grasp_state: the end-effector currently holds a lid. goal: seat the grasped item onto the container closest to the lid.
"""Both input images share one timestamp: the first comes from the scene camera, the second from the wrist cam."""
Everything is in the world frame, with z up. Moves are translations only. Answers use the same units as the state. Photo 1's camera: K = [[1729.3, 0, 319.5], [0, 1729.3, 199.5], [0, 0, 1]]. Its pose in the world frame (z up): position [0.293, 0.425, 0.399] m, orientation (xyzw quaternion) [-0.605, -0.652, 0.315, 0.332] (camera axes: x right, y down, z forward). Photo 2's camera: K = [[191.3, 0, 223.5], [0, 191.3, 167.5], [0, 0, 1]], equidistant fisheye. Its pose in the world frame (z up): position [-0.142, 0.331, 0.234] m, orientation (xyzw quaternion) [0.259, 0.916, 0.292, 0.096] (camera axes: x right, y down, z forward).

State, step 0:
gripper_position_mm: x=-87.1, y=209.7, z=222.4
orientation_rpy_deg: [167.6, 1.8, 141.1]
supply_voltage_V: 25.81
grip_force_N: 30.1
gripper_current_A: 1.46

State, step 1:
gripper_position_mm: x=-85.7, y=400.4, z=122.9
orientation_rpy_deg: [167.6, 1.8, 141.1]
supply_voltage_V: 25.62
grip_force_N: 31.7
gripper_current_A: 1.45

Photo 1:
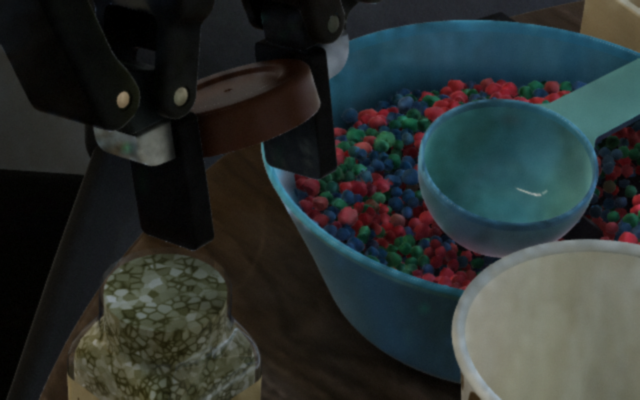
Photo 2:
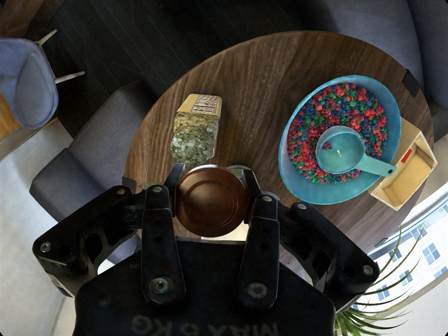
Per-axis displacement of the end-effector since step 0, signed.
x=1.4, y=190.7, z=-99.5

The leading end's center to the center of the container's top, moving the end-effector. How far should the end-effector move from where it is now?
x=12.5, y=-18.3, z=-45.4

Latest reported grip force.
31.7 N
